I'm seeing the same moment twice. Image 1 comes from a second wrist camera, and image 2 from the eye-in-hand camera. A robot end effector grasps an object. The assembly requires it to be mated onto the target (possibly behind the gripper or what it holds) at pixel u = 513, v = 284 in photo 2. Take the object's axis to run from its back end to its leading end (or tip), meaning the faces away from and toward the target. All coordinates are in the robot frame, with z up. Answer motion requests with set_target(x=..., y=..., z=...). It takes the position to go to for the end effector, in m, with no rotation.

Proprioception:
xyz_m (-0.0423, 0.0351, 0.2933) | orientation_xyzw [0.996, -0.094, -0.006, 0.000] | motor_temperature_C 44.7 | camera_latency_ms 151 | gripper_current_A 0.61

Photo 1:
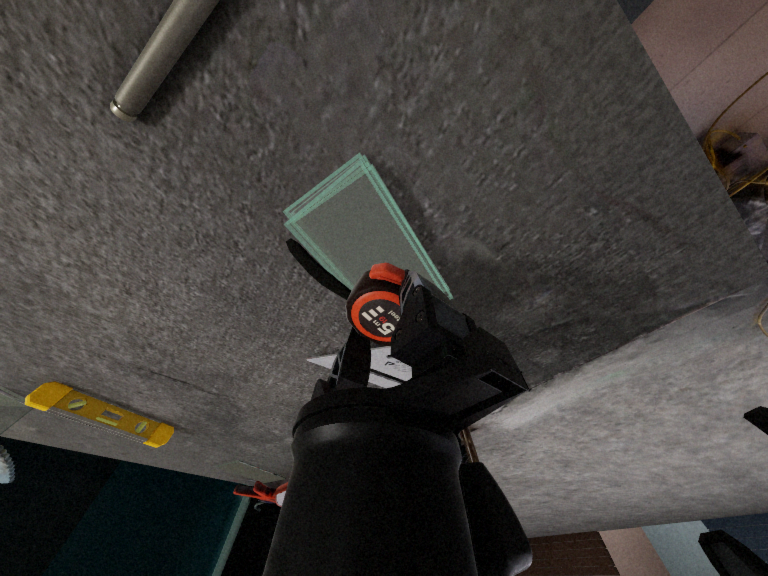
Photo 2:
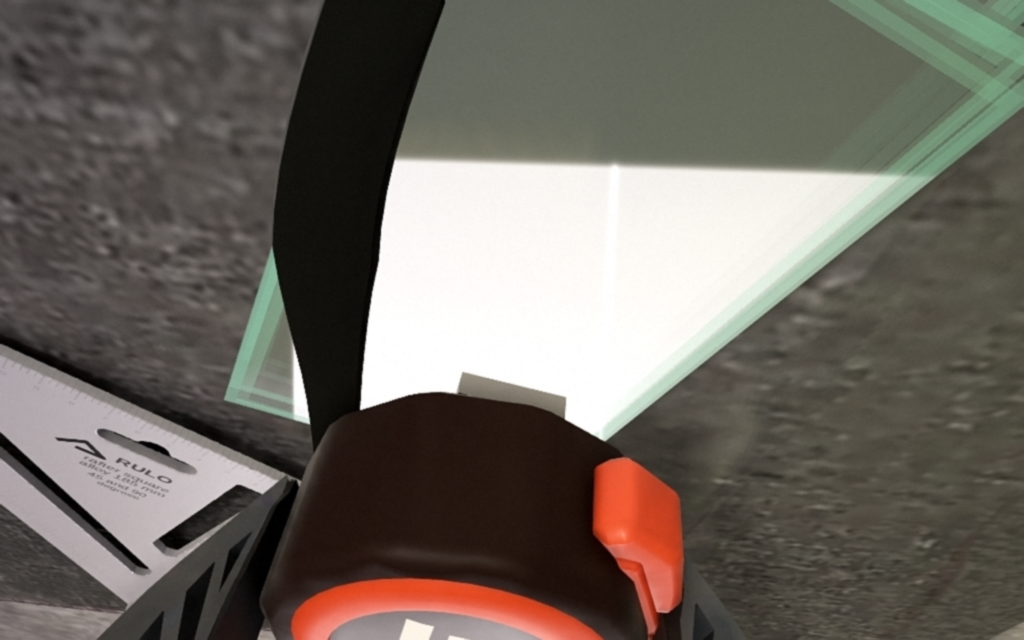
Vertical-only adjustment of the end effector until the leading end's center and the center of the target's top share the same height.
set_target(x=-0.0423, y=0.0351, z=0.2706)
